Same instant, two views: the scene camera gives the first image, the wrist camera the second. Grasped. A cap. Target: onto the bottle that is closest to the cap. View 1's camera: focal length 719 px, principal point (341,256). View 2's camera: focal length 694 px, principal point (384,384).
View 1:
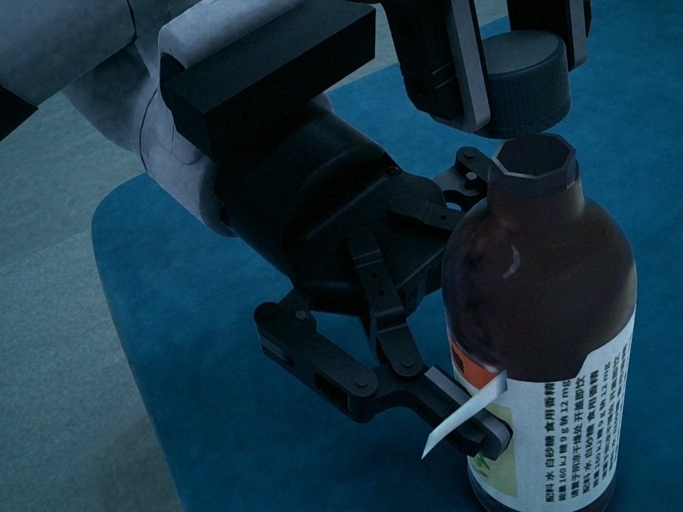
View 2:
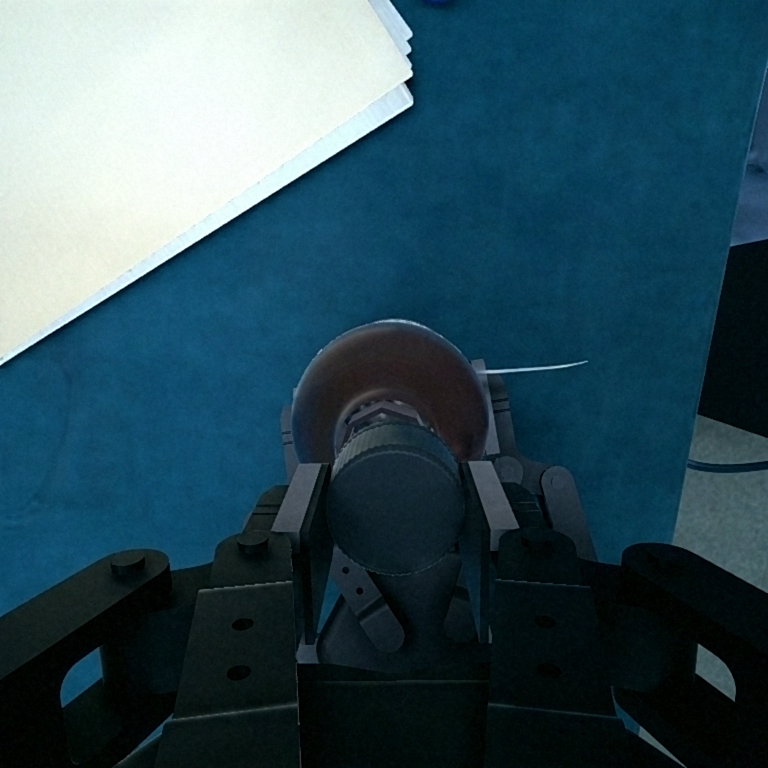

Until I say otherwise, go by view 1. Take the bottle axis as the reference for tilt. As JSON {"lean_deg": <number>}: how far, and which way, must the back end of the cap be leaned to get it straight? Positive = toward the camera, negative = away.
{"lean_deg": 5}
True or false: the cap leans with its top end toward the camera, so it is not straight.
False
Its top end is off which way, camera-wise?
Away from the camera.
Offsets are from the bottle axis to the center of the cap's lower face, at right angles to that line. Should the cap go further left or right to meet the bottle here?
right
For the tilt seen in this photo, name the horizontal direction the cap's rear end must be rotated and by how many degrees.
Right, 5°
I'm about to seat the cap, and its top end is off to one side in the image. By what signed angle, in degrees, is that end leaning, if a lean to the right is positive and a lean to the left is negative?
-5°
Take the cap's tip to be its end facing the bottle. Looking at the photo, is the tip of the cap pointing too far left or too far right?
It's pointing too far right.
